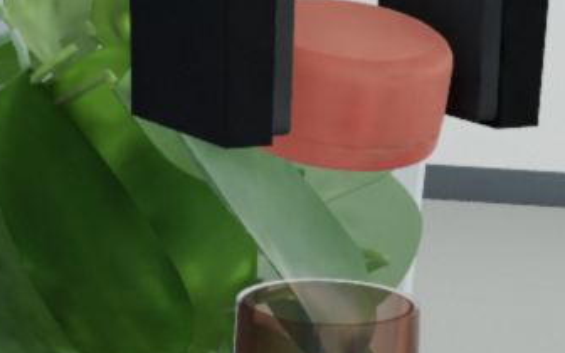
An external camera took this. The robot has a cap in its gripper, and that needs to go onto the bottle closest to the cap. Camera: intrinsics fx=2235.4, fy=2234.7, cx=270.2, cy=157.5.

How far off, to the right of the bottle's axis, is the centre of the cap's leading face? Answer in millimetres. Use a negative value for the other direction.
-0.9
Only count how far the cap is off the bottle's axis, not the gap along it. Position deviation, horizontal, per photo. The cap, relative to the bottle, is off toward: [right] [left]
Left
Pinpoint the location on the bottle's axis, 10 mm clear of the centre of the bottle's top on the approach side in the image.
[332, 230]
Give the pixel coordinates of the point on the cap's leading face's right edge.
[437, 145]
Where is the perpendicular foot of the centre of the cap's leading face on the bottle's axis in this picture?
[337, 137]
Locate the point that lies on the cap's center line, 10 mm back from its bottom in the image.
[341, 62]
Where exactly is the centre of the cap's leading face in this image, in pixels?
[330, 130]
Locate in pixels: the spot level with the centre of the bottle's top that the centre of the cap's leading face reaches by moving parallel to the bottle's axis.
[322, 292]
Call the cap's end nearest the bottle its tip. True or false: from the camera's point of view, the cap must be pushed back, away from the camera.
False
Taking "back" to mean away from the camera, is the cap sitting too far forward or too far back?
too far back
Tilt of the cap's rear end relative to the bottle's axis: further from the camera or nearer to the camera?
nearer
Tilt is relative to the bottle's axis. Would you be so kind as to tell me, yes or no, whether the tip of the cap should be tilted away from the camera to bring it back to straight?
No
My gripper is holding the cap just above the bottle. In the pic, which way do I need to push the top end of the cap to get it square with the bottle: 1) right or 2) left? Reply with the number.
2
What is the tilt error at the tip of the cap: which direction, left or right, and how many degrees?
Left, 6°
